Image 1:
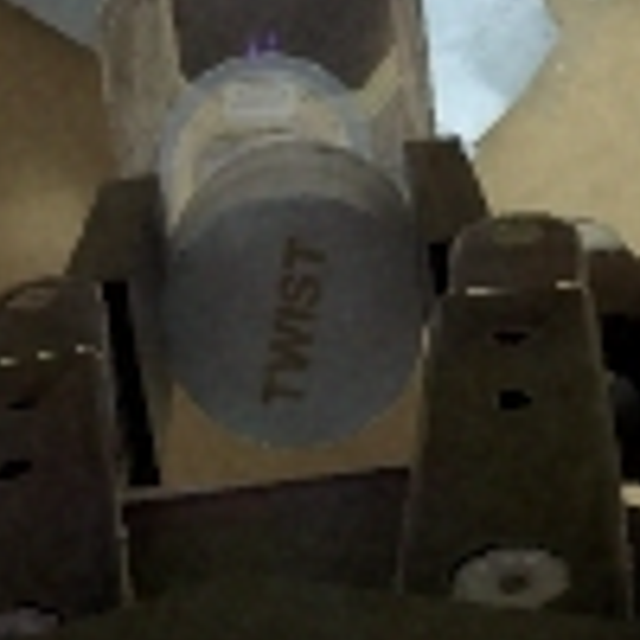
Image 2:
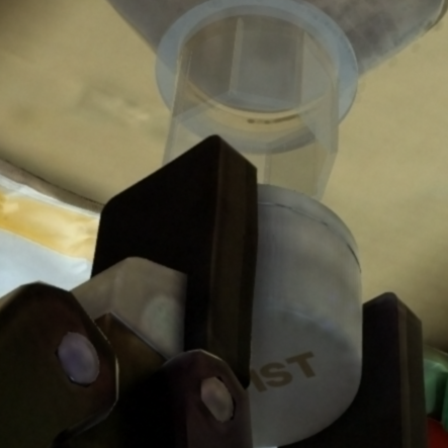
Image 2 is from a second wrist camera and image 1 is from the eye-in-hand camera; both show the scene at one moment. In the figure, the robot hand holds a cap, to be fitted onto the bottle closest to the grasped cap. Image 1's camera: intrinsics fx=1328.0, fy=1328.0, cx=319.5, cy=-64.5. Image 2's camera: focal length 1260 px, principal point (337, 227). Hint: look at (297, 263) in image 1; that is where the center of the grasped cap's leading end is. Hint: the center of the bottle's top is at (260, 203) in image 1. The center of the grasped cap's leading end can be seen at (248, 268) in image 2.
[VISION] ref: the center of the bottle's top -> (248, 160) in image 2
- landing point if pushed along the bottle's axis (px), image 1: (296, 216)

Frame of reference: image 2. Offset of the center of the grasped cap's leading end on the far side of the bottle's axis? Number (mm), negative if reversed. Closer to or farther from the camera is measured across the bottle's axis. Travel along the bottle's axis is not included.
5.2

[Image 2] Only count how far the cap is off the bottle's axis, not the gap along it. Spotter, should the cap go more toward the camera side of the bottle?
Yes
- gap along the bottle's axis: 17.3 mm
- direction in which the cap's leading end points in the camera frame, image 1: [-0.01, -0.07, 1.00]
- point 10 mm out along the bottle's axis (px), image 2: (243, 206)
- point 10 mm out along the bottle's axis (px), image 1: (258, 229)
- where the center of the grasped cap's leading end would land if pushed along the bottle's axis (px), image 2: (255, 186)

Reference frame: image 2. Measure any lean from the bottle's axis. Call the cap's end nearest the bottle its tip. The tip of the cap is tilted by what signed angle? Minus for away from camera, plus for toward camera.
-3°

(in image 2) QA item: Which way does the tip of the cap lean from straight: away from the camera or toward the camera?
The tip leans 3° away from the camera.
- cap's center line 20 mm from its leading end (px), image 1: (296, 320)

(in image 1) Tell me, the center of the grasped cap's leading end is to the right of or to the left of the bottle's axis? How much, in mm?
right, 5.1 mm
